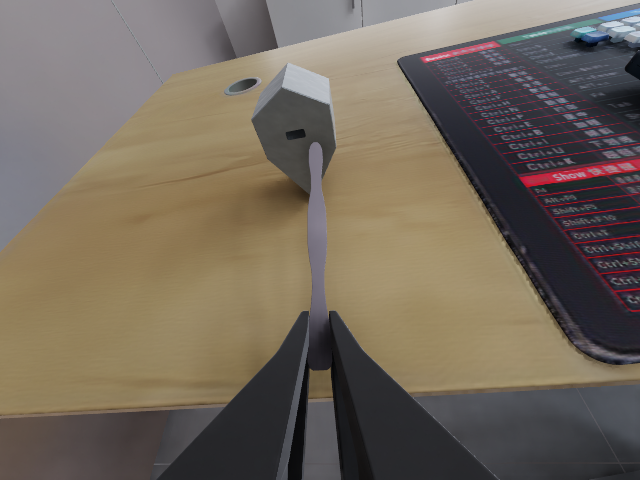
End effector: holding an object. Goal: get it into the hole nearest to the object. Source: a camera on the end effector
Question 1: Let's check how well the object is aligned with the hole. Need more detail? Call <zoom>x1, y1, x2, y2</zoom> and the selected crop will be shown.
<zoom>250, 70, 360, 180</zoom>
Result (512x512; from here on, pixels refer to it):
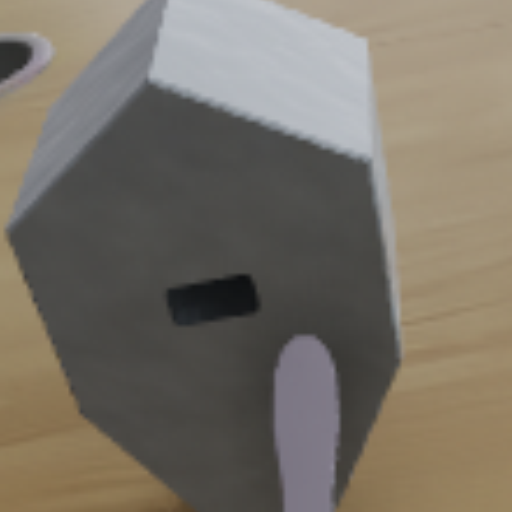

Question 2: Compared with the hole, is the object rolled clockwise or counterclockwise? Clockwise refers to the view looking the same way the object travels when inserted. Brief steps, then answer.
Across its leading end, its midline runs from [285, 337] to [322, 336]
Matched to the hole, that would run from [286, 340] to [322, 334]
So it's rolled about 9° clockwise
Final answer: Clockwise

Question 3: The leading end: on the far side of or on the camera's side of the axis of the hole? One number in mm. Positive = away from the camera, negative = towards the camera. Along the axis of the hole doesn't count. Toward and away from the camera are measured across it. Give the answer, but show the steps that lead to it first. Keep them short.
Leading end at [304, 337], hole at [212, 300]
Gap along the axis ≈ 18.9 mm
Pushed straight in, it lands at [306, 261]
Its miss has a component of 50.2 px towards the camera
Scale that way ≈ 6.88 px/mm
Offset = 50.2 / 6.88 = 7.3 mm
Final answer: -7.3

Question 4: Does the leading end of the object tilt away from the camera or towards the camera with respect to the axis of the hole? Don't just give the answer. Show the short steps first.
If it were straight, the object would be seen about 31° from end-on
It's seen about 42° from end-on
Its back end leans 42 - 31 = 11° away from the camera, so its leading end points towards the camera
Final answer: Towards

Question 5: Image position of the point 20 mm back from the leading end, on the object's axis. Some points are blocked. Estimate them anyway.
[306, 457]

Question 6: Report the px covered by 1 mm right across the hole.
7.1

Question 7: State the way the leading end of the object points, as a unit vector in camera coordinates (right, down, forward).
[-0.02, -0.90, 0.44]

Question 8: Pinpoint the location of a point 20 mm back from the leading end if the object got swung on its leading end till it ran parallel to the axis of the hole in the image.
[301, 431]
